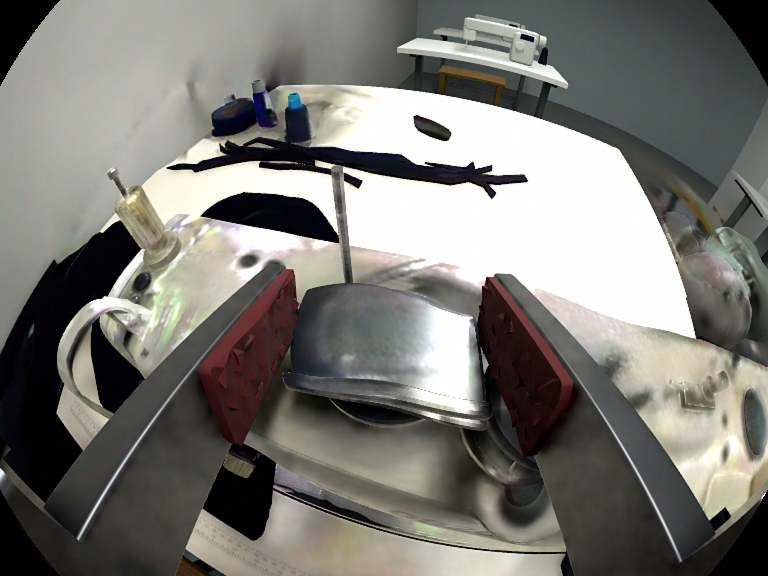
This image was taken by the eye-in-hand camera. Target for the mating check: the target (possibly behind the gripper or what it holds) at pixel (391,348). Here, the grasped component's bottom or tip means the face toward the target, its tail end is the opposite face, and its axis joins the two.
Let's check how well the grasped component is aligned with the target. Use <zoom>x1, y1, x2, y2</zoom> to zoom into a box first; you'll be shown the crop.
<zoom>250, 200, 550, 500</zoom>
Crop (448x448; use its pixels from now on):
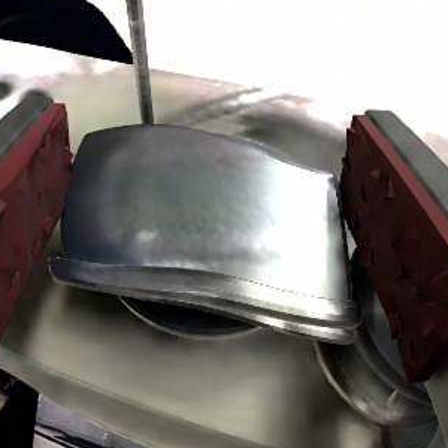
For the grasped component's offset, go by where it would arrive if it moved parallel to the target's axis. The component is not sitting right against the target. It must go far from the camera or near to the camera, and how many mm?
Far from the camera, by 1.8 mm.
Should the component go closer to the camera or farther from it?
Farther
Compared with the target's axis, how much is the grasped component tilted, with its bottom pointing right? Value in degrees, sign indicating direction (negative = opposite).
0
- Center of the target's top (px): [210, 222]
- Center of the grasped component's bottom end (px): [209, 221]
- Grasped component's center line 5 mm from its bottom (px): [210, 208]
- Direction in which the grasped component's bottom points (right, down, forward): [-0.01, 0.56, 0.83]
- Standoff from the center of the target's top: 4.8 mm
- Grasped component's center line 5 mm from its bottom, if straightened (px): [210, 208]
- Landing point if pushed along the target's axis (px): [209, 232]
